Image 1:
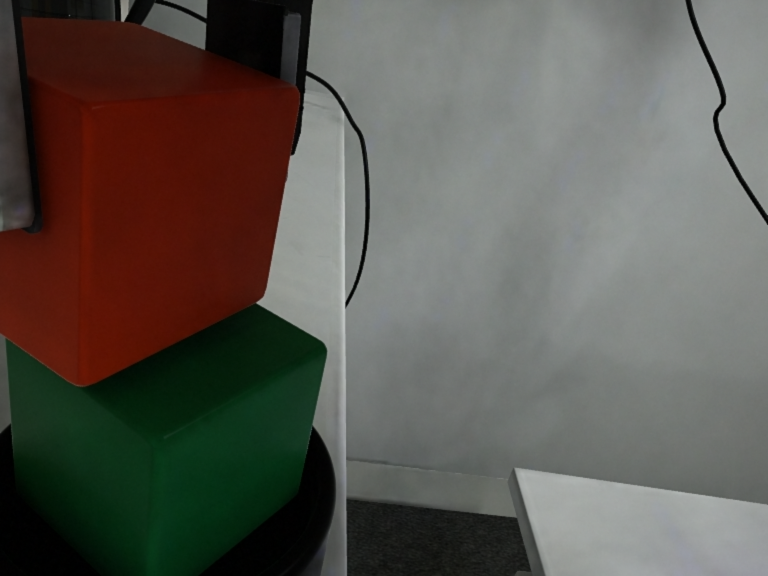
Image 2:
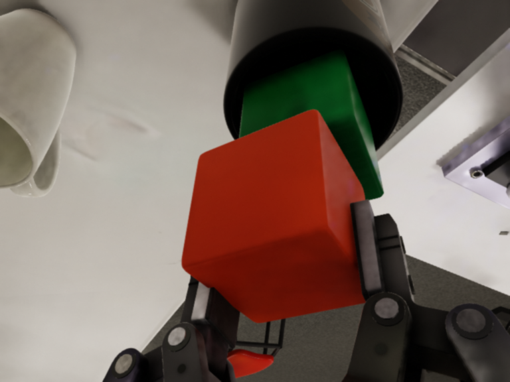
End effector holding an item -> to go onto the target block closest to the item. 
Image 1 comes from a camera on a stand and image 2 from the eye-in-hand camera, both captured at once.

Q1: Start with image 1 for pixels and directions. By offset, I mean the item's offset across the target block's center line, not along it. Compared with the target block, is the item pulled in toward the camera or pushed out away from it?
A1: Pushed out
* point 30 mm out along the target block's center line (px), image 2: (316, 234)
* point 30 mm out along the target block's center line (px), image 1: (186, 207)
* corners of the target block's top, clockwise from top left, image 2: (235, 154), (354, 116), (385, 197), (282, 223)

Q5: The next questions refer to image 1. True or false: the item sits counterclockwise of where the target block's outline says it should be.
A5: True.

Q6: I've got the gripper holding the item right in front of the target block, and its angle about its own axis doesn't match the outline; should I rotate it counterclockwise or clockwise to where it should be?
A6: Rotate it 4° clockwise.
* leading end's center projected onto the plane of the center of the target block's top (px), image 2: (284, 159)

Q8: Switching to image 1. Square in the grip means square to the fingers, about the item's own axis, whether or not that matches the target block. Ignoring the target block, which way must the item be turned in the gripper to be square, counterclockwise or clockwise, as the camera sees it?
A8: It must be turned clockwise in the gripper.
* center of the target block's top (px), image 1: (177, 332)
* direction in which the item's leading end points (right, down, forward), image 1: [-0.23, 0.85, 0.47]

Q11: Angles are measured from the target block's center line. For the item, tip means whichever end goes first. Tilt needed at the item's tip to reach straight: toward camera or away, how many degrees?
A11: Toward, 2°

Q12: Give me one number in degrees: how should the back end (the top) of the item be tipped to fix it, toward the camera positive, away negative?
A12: -2°
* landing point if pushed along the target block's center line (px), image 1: (105, 315)
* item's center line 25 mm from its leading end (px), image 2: (284, 222)
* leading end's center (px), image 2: (283, 171)
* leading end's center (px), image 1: (106, 289)
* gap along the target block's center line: 6.8 mm
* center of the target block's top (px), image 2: (313, 177)
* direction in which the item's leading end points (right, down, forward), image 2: [0.04, -0.77, 0.64]

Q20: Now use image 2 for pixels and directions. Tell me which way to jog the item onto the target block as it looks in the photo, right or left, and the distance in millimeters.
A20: Right, 12.2 millimeters

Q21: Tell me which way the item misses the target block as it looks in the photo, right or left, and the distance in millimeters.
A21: Left, 12.2 millimeters

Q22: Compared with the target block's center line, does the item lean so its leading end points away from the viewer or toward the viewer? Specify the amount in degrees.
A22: toward, 2 degrees
